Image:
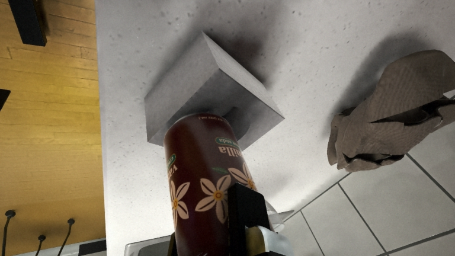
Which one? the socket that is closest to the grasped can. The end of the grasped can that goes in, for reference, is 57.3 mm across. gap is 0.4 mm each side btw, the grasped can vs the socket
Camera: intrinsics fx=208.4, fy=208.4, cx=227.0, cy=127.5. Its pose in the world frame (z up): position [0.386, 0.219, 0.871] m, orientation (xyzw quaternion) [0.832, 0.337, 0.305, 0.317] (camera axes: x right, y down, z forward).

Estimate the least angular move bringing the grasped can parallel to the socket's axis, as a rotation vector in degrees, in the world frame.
[0, 1, 0]

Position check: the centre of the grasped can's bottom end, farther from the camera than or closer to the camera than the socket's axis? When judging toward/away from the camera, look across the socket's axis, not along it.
Closer

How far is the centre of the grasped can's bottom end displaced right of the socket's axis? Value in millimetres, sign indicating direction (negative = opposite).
-20.2

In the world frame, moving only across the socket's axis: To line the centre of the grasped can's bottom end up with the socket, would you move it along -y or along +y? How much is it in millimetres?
12.2 mm +y

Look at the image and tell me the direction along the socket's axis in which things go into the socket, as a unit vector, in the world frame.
[0.00, 0.00, -1.00]
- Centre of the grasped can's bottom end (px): (197, 131)
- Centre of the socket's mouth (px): (220, 130)
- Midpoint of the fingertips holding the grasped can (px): (213, 209)
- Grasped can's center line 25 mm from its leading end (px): (203, 154)
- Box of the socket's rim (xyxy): [188, 106, 250, 149]
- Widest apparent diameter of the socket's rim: 64 px
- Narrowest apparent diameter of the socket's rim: 40 px
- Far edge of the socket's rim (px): (225, 147)
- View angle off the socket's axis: 52°
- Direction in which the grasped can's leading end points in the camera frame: [-0.29, -0.73, 0.62]
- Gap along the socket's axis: 1.4 mm
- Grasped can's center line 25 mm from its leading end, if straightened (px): (203, 154)
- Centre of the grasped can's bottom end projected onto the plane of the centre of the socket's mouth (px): (196, 130)
